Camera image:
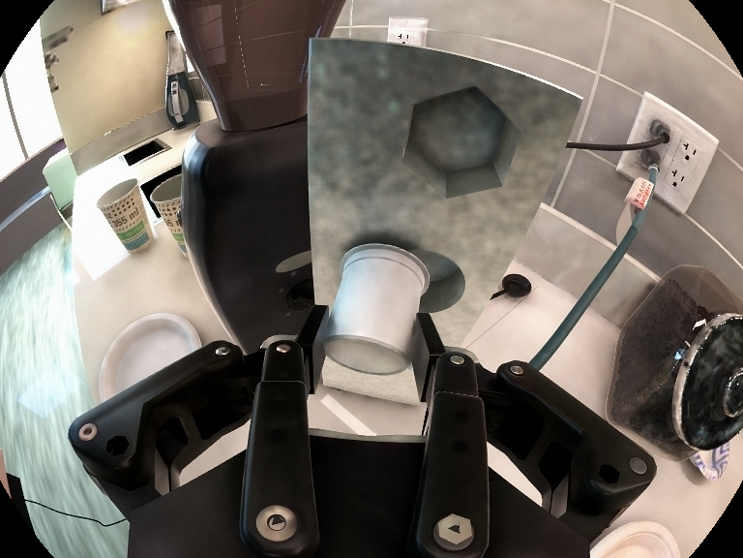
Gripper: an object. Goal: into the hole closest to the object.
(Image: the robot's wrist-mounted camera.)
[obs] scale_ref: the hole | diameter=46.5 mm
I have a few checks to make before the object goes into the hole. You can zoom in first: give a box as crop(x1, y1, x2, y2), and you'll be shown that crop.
crop(280, 160, 520, 400)
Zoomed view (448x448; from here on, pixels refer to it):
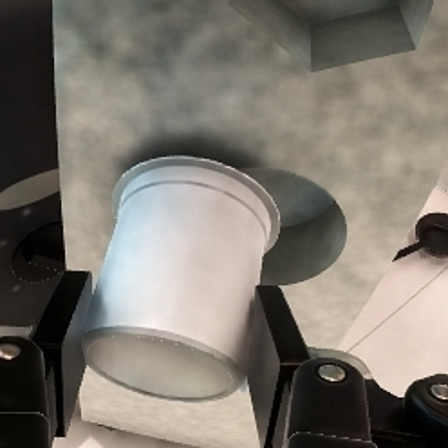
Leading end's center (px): (195,215)
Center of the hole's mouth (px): (262,233)
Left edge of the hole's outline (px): (179,219)
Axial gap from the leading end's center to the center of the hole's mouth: 0.0017 m
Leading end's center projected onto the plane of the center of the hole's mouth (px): (196,210)
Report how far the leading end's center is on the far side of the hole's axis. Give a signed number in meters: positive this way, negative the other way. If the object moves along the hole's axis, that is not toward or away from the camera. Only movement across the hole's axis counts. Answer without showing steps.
-0.0042
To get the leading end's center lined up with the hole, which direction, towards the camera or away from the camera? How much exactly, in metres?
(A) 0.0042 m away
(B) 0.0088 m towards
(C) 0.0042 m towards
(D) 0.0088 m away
A
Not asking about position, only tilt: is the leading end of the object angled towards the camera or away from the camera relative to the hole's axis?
Towards
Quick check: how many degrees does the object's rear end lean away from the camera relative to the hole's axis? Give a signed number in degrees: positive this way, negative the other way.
+6
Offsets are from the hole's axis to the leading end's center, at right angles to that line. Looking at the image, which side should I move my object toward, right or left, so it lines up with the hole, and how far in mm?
Right, 18.8 mm
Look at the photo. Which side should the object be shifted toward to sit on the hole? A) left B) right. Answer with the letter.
B
